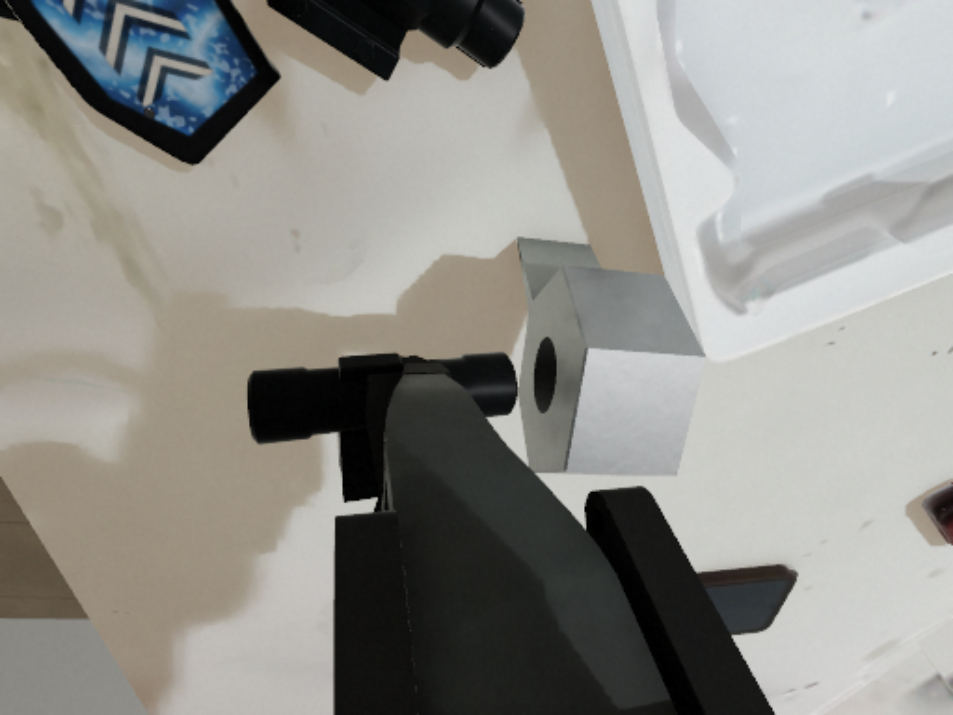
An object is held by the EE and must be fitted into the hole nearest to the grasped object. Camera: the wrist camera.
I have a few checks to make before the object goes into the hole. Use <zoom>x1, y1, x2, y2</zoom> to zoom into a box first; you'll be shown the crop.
<zoom>240, 190, 610, 560</zoom>
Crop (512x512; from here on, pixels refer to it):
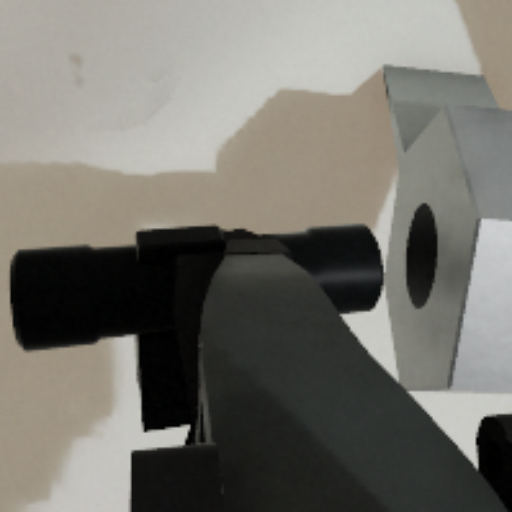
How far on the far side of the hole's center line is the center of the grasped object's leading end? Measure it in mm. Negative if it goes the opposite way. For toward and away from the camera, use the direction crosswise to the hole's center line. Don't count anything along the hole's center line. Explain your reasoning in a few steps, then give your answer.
Leading end at (368, 266), hole at (420, 255)
Gap along the axis ≈ 10.6 mm
Pushed straight in, it lands at (420, 269)
Its miss has a component of 1.2 px closer to the camera
Scale that way ≈ 1.47 px/mm
Offset = 1.2 / 1.47 = 0.8 mm
Answer: -0.8
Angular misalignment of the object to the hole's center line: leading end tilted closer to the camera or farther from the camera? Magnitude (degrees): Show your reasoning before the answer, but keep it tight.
If it were straight, the object would be seen about 77° from end-on
It's seen about 69° from end-on
Its tail end leans 77 - 69 = 8° closer to the camera, so its leading end points farther from the camera
Answer: Farther, 8°
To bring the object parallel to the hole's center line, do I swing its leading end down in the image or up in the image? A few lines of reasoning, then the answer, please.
Leading end at (368, 266)
50 mm back along its center line: (103, 292)
If it were straight, that would be at (106, 250)
The difference has a component of 40.8 px down in the image
At about 5.55 px/mm, that's 40.8 / 5.55 = 7.4 mm
Its tail end leans asin(7.4 / 50) = 9° that way, so its leading end points up in the image
Answer: Down
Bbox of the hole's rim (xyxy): [405, 203, 437, 308]
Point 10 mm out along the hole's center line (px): (371, 252)
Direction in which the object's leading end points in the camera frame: [0.95, -0.08, 0.30]
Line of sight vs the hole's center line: 73°
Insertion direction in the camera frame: [0.99, 0.07, 0.16]
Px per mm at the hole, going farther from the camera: 1.5
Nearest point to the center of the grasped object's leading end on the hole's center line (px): (368, 252)
